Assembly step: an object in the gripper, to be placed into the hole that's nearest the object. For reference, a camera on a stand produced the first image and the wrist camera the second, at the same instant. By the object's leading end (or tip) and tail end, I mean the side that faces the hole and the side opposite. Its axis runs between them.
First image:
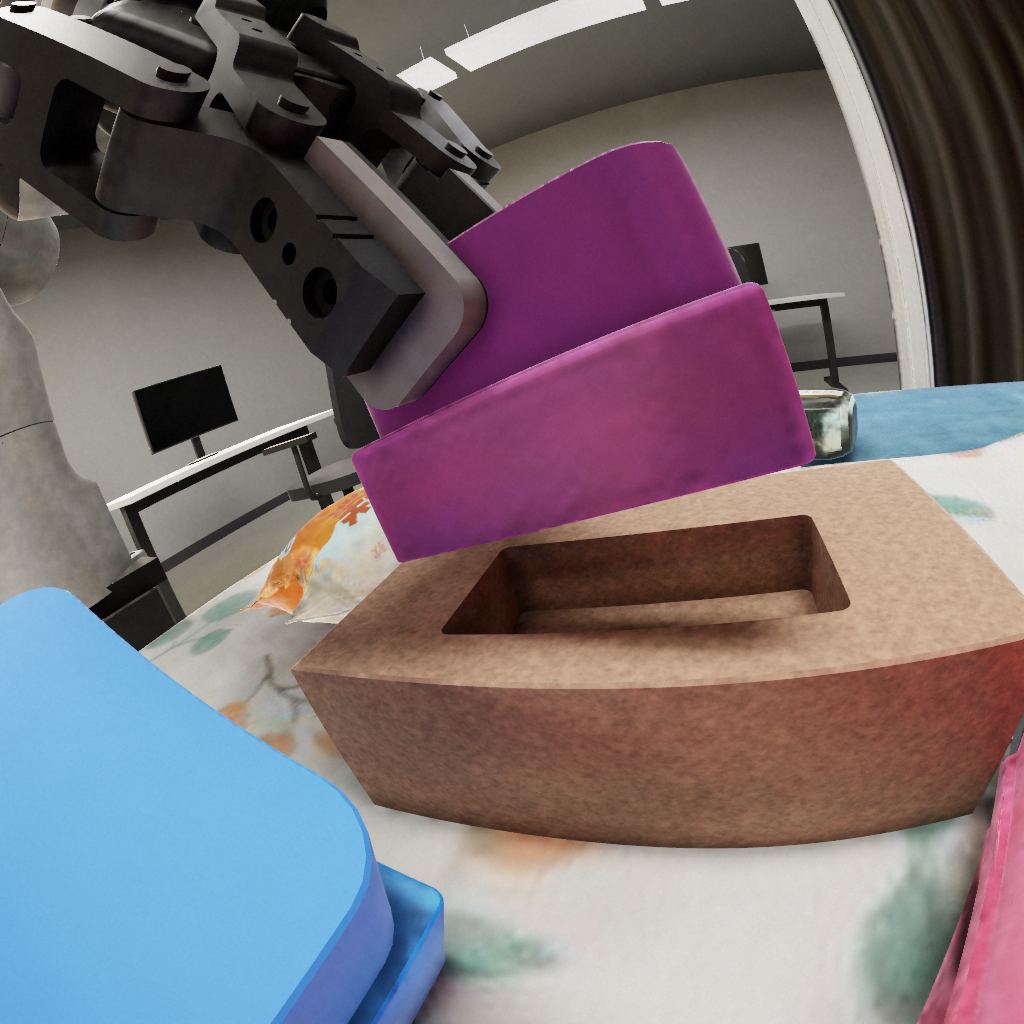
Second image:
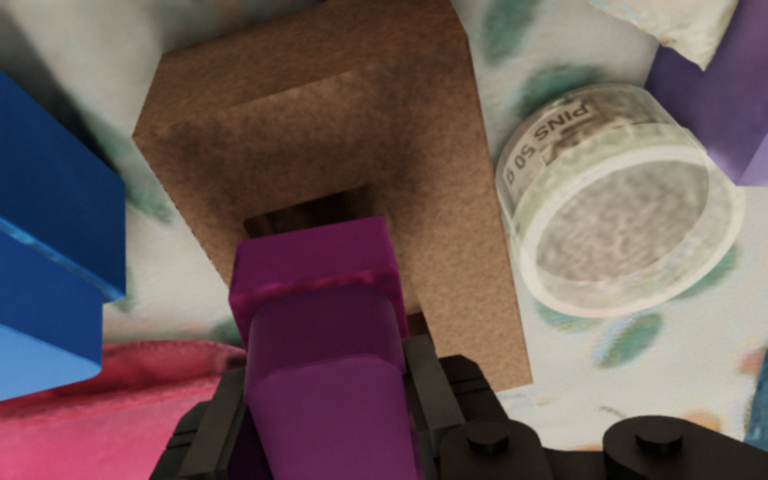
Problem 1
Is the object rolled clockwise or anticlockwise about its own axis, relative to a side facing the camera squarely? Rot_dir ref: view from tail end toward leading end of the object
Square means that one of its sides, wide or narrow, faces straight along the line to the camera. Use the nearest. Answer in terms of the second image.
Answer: anticlockwise
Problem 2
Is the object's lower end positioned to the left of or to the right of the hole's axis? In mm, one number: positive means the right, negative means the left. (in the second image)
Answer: -4.1
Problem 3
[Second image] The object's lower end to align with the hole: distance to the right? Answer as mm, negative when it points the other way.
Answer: 4.1
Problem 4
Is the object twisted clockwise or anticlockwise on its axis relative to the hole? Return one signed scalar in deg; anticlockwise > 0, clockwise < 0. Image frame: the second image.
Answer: -8
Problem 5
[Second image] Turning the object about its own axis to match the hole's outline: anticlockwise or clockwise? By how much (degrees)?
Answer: anticlockwise, 8 degrees
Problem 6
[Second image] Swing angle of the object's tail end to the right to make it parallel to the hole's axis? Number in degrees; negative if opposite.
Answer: -1
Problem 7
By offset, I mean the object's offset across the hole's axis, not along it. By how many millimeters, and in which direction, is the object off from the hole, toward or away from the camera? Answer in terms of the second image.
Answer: 2.3 mm toward the camera
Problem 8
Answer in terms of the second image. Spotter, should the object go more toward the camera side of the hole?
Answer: No
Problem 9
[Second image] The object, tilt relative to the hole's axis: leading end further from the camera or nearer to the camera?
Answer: further
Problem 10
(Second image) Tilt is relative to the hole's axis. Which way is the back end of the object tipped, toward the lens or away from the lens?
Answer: Toward the lens
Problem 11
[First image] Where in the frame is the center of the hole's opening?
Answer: (642, 573)
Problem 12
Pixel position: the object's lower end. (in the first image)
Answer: (600, 485)
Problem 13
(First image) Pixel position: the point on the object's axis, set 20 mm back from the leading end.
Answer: (550, 360)
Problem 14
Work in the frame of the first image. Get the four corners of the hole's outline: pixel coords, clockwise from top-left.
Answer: (503, 547), (809, 513), (853, 608), (437, 634)
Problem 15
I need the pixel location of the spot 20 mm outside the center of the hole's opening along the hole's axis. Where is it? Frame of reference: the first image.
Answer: (621, 460)
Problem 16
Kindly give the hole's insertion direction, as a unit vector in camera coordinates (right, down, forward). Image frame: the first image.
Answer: [0.26, 0.91, 0.32]
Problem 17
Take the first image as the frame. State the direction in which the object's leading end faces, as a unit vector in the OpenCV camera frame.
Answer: [0.38, 0.90, 0.19]
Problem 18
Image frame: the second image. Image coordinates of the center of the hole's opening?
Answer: (350, 294)
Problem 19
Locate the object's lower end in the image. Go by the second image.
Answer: (337, 343)
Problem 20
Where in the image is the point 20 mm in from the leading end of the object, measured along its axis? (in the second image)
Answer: (342, 407)
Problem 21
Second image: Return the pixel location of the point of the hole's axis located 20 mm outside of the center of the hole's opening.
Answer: (356, 356)
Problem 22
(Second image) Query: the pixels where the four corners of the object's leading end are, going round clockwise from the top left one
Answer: (233, 241), (385, 213), (419, 424), (298, 447)
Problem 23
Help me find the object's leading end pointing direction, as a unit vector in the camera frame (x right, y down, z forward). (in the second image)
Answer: [-0.12, -0.51, 0.85]
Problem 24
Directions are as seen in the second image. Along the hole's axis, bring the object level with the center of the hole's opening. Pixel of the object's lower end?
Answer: (333, 289)
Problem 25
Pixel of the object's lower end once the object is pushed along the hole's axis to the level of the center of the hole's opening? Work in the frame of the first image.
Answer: (620, 585)
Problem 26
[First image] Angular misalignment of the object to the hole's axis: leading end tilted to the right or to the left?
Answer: right
